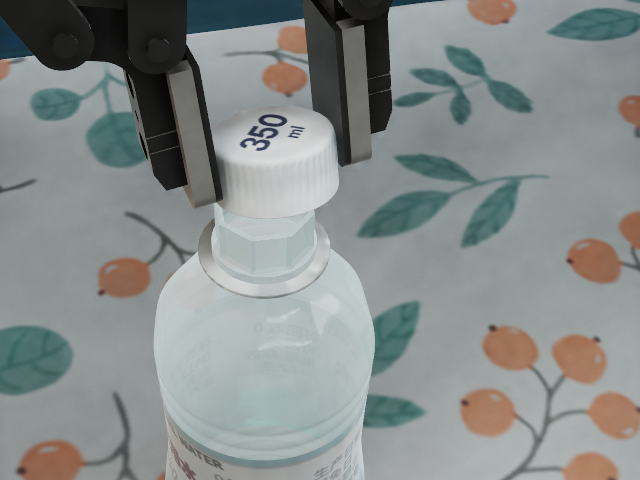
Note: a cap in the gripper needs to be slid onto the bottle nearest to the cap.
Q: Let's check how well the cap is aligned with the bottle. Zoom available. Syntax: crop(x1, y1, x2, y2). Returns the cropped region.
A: crop(190, 80, 410, 300)
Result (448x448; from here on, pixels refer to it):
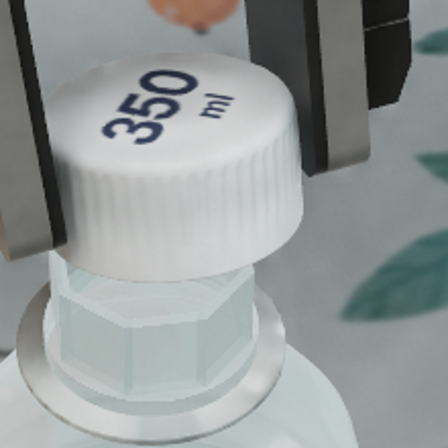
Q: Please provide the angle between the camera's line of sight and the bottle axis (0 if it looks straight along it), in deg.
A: 46 degrees
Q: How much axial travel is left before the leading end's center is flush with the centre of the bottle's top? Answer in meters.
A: 0.006 m
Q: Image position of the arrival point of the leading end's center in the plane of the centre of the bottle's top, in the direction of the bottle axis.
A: (174,257)
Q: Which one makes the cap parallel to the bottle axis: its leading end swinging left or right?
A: Left
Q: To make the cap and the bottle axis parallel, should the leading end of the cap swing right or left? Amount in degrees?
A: Left, 5 degrees
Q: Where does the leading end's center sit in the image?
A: (174,218)
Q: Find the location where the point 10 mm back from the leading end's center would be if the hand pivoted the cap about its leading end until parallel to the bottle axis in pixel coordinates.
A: (174,153)
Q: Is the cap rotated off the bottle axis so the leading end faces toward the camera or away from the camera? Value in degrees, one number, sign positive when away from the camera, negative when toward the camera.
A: -14
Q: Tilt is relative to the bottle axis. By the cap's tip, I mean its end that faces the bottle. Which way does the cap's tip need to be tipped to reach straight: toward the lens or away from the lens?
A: Away from the lens, by 14°.
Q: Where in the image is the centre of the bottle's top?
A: (150,254)
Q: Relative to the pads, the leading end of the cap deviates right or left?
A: Left
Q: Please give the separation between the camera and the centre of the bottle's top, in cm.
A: 31.3 cm
